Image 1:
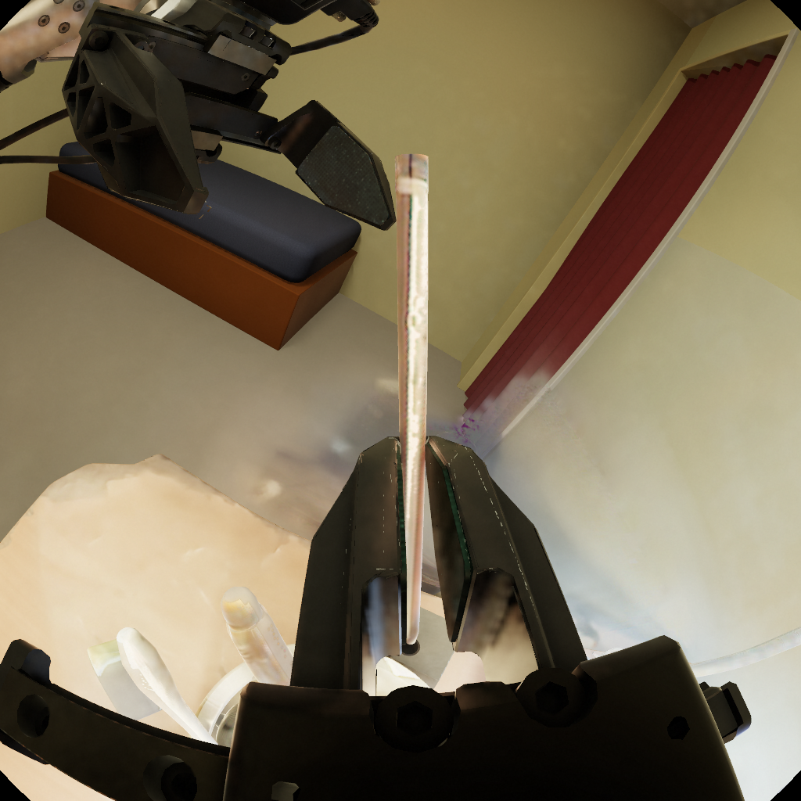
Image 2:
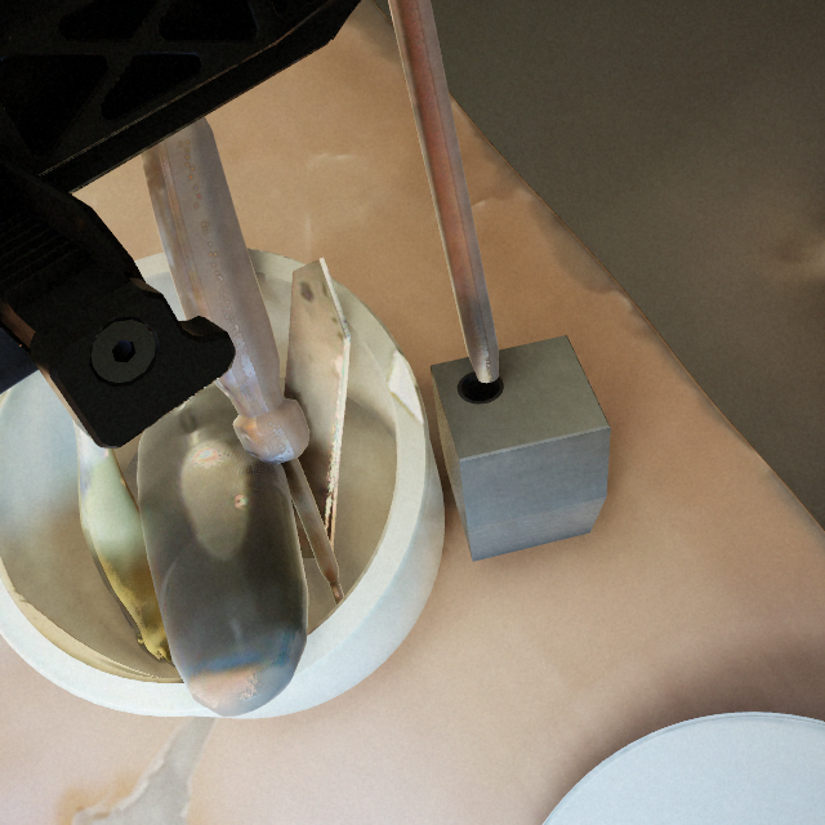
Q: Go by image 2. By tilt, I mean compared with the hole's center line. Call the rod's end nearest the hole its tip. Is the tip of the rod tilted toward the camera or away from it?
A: toward
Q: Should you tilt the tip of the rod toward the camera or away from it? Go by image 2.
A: away
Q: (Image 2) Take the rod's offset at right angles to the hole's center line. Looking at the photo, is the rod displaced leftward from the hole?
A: No
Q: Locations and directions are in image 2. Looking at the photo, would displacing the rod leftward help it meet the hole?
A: Yes
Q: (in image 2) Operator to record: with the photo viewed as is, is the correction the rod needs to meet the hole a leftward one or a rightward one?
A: Leftward
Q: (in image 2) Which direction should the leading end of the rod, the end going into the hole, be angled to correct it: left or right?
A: left
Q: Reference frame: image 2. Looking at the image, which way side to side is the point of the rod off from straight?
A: Right
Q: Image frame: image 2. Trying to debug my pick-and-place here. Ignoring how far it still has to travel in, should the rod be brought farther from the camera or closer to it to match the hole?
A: Closer
